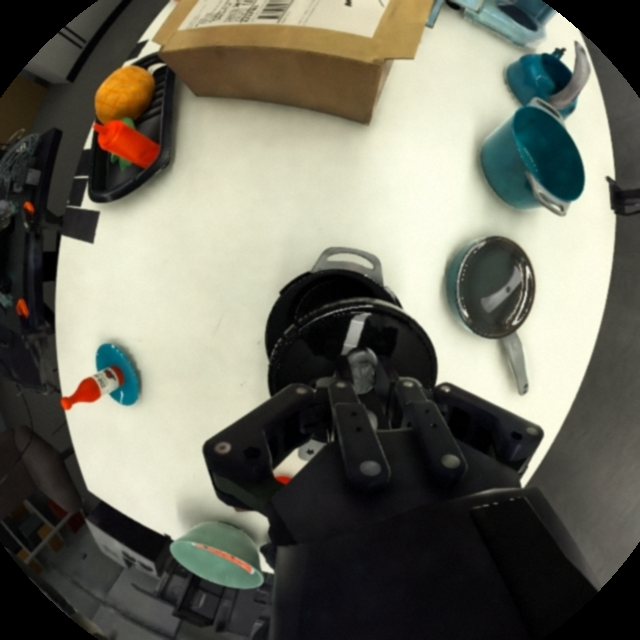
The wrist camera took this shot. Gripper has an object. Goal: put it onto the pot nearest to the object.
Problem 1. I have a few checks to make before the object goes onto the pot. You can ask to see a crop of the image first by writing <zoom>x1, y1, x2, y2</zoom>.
<zoom>280, 210, 570, 500</zoom>
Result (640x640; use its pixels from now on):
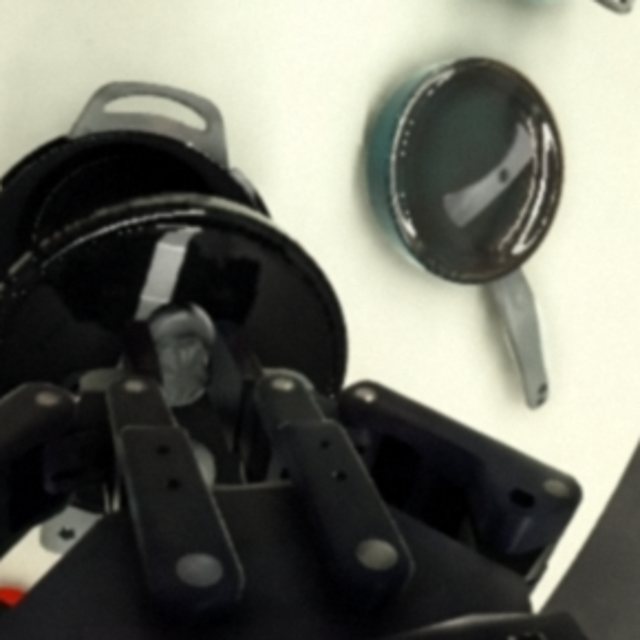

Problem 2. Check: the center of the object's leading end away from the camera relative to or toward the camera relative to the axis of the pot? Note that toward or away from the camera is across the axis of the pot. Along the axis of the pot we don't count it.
Away

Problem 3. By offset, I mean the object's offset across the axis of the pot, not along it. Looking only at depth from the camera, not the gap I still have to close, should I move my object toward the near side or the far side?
Toward the near side.

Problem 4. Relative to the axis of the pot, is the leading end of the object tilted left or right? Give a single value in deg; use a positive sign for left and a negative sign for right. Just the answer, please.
0

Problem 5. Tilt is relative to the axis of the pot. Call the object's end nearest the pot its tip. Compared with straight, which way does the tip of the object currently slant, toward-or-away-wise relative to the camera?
Toward the camera
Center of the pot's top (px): (122, 291)
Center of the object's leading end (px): (162, 371)
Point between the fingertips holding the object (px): (176, 350)
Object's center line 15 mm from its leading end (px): (166, 397)
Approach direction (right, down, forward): [0.05, -0.18, 0.98]
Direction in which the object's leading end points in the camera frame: [0.01, -0.35, 0.94]

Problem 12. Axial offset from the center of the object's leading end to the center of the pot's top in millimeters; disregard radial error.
Unclear at this size: about 9 to 31 mm. A closer look would settle it.
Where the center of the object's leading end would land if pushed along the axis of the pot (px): (158, 350)
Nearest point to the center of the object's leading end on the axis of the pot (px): (123, 308)
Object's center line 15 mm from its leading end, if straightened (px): (165, 390)
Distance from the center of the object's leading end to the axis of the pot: 25.7 mm
